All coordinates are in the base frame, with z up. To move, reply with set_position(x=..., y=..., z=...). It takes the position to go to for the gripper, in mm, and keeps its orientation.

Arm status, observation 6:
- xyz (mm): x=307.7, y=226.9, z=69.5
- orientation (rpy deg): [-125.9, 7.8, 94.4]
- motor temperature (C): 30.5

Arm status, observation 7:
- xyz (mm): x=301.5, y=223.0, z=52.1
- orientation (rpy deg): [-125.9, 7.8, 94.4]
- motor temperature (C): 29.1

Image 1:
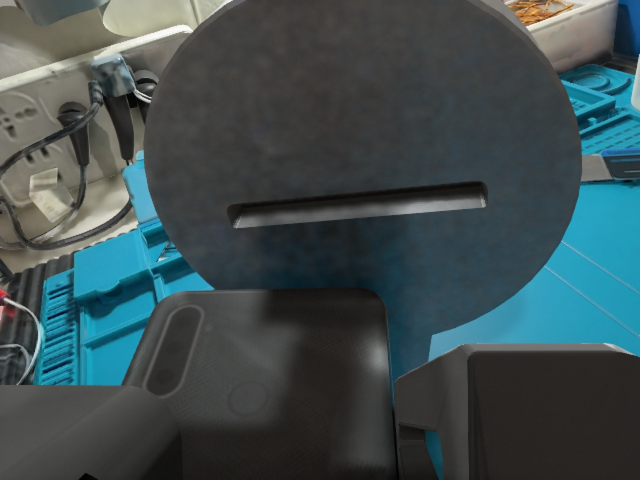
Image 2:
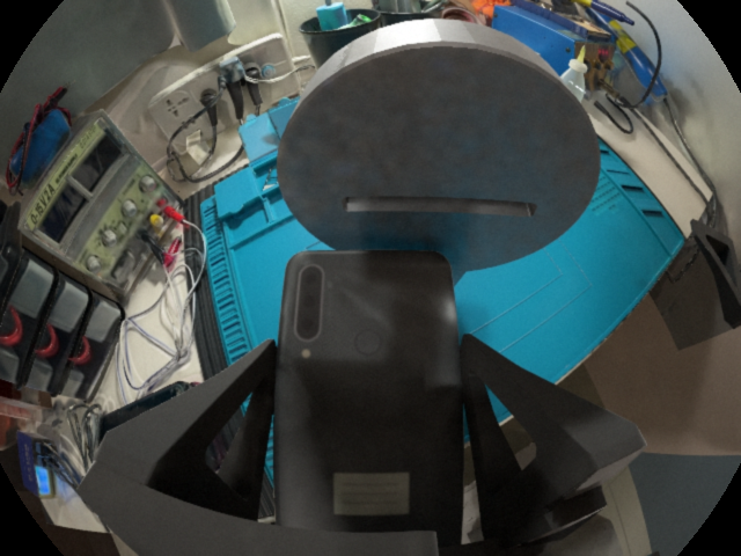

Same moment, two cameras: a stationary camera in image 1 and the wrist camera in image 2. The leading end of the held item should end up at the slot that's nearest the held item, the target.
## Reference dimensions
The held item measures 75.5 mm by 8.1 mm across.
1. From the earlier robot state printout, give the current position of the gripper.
x=301.5, y=223.0, z=52.1
